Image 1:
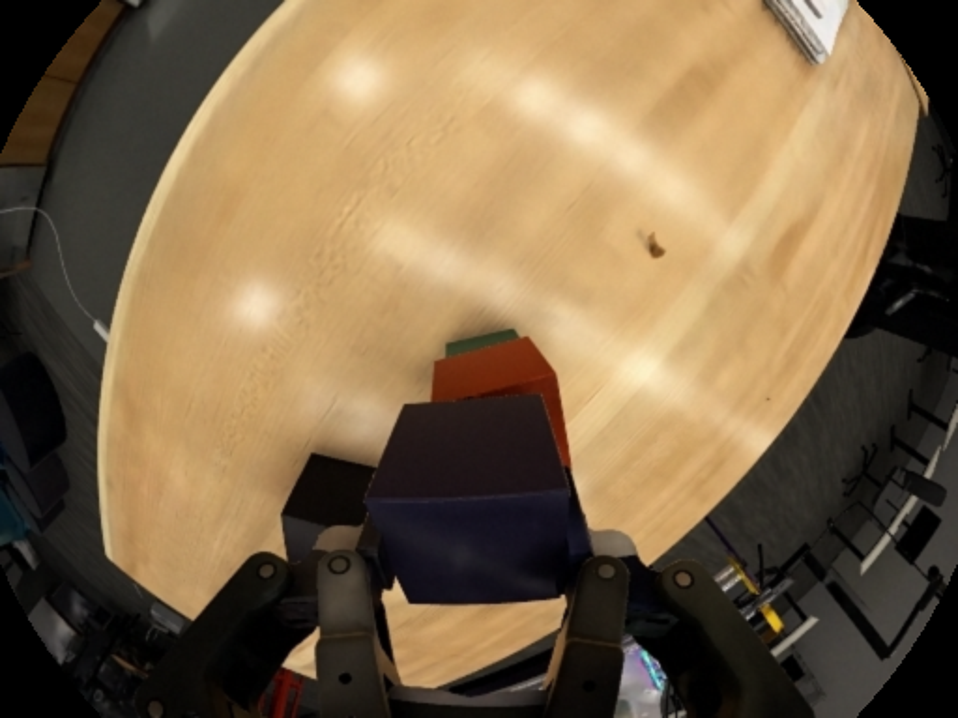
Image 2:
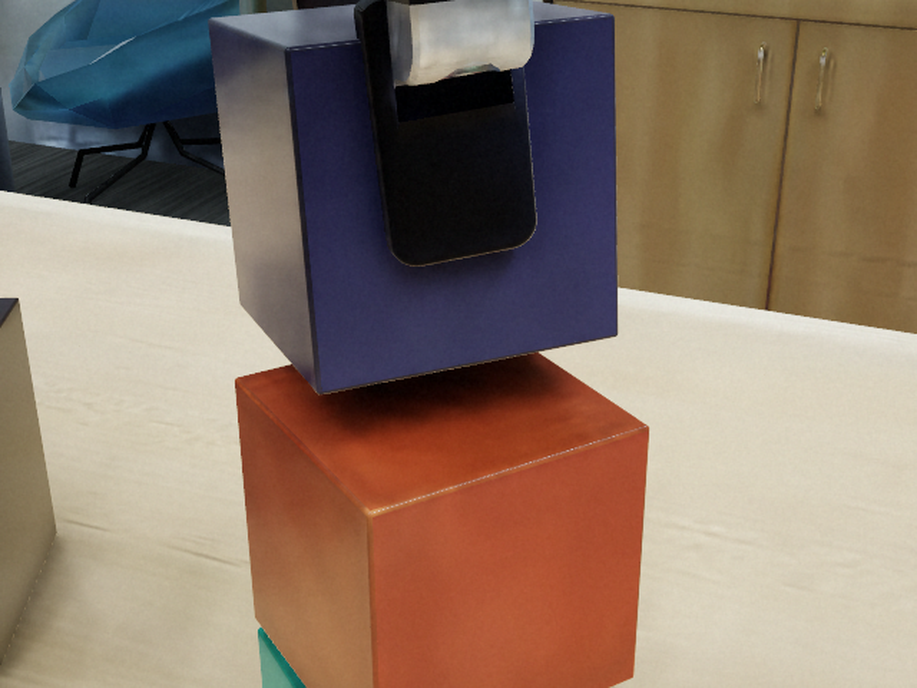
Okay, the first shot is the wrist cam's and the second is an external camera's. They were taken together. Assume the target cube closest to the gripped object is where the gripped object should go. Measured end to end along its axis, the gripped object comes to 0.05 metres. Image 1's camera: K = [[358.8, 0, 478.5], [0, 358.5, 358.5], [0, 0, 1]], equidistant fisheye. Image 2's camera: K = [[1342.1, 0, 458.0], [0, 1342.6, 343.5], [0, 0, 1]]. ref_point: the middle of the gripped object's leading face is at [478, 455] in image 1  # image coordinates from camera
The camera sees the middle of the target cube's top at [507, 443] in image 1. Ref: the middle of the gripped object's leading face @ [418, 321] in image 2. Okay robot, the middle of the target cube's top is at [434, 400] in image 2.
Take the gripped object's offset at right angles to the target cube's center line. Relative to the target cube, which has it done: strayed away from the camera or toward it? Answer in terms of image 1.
toward

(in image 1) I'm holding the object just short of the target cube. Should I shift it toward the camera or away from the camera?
I should shift it away from the camera.

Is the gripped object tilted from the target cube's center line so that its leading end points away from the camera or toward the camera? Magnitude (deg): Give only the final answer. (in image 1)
0 deg

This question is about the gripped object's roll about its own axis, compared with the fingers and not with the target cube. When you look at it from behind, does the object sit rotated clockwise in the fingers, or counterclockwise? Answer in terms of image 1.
counterclockwise

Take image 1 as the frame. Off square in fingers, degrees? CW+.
-6°

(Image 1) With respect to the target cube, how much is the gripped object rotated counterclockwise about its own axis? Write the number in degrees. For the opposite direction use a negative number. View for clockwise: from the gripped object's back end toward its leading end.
-8

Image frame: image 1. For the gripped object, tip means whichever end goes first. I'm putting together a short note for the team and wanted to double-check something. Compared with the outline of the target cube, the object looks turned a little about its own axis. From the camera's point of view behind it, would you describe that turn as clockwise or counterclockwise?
Clockwise

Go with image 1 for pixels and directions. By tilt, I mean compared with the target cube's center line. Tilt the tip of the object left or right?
Left
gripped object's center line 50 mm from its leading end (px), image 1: [474, 561]
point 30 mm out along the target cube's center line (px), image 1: [521, 491]
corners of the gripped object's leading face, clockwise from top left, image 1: [403, 403], [541, 392], [543, 497], [427, 504]
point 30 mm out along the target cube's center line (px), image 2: [433, 226]
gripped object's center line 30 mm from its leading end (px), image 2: [406, 144]
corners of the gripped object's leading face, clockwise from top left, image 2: [239, 306], [495, 262], [620, 337], [317, 397]
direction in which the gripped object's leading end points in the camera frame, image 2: [0.05, 0.94, 0.34]
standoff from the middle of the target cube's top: 9 mm
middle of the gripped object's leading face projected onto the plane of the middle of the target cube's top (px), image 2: [419, 367]
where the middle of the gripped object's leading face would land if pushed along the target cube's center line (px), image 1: [476, 443]

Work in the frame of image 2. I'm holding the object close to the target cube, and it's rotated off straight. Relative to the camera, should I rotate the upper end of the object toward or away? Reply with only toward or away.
toward

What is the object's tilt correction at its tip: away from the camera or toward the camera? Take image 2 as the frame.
The tip needs 6° away from the camera.
